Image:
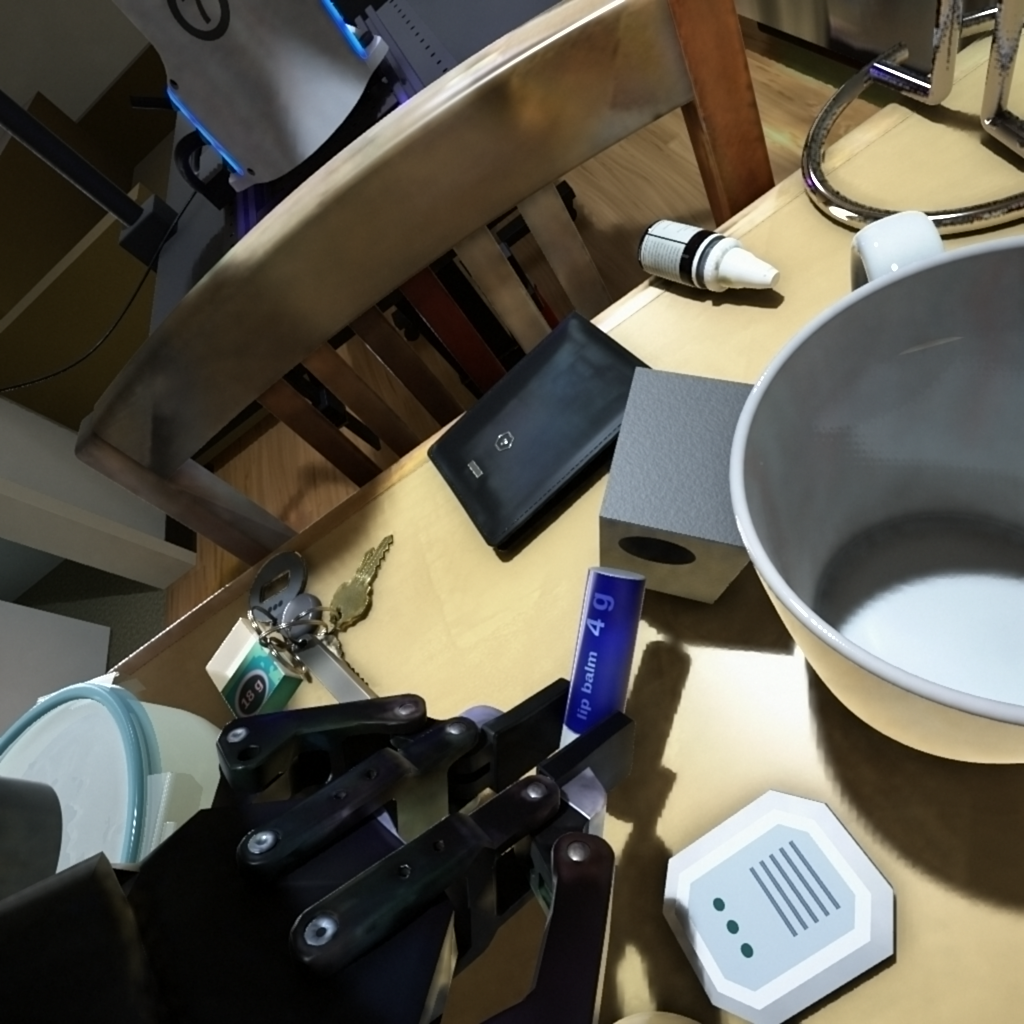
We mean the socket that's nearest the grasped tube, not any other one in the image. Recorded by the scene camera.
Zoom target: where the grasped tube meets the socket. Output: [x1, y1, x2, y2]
[480, 420, 810, 750]
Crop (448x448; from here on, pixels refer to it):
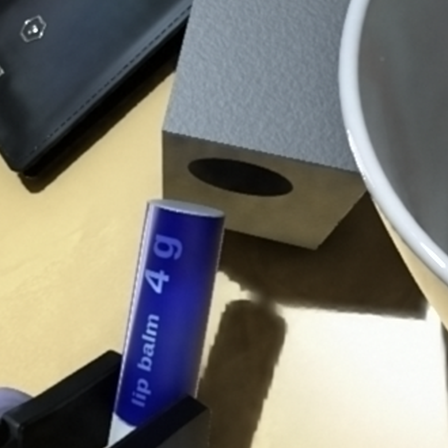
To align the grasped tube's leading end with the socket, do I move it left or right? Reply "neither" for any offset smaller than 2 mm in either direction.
right
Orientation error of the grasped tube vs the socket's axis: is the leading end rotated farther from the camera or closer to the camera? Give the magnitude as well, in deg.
closer, 22°
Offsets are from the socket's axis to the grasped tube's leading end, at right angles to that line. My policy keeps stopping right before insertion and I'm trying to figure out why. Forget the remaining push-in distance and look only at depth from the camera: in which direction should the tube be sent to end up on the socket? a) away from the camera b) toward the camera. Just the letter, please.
b
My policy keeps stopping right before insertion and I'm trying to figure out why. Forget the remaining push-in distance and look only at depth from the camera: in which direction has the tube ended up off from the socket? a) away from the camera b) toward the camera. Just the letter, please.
a
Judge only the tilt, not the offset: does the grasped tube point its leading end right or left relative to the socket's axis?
left
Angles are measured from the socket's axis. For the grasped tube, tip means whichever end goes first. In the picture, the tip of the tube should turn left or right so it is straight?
right
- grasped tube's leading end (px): [186, 206]
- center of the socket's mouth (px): [239, 178]
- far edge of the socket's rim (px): [234, 192]
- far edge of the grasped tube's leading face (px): [188, 202]
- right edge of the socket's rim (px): [292, 190]
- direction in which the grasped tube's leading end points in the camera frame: [0.15, -0.99, -0.04]
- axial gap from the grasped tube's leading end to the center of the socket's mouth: 9.3 mm
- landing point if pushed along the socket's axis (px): [195, 170]
